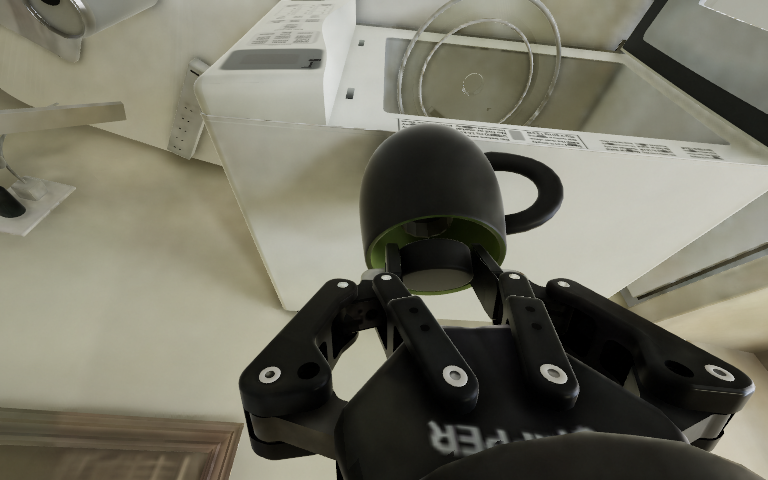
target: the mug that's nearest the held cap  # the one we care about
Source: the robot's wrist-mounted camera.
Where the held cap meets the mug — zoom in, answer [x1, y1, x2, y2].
[230, 20, 520, 310]
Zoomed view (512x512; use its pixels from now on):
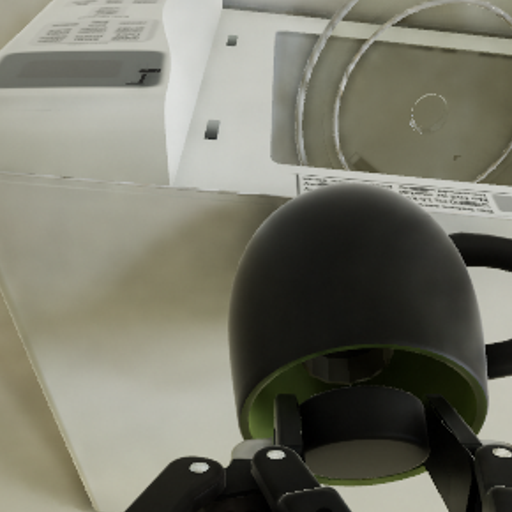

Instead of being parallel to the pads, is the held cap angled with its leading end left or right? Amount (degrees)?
0°

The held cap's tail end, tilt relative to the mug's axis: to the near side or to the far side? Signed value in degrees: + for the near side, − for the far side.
-13

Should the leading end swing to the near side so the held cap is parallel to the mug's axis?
no

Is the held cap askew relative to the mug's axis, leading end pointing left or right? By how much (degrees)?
1° right

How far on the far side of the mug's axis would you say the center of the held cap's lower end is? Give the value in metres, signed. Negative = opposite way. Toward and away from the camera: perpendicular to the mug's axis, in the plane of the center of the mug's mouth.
-0.0172

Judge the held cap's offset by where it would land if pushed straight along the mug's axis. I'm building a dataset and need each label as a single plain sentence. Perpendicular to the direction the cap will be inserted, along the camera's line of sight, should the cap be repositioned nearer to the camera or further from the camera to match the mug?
It should be repositioned further from the camera.

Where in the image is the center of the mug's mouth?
(359, 427)

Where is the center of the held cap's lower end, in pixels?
(356, 412)

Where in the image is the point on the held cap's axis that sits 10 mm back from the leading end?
(359, 440)

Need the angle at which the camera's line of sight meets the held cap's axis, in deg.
67

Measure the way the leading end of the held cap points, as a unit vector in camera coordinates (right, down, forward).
[0.00, -0.90, 0.44]

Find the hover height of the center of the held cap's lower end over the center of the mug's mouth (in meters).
0.0057

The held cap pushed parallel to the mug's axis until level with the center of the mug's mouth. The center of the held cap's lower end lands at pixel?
(355, 398)

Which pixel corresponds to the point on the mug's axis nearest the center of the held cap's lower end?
(361, 440)
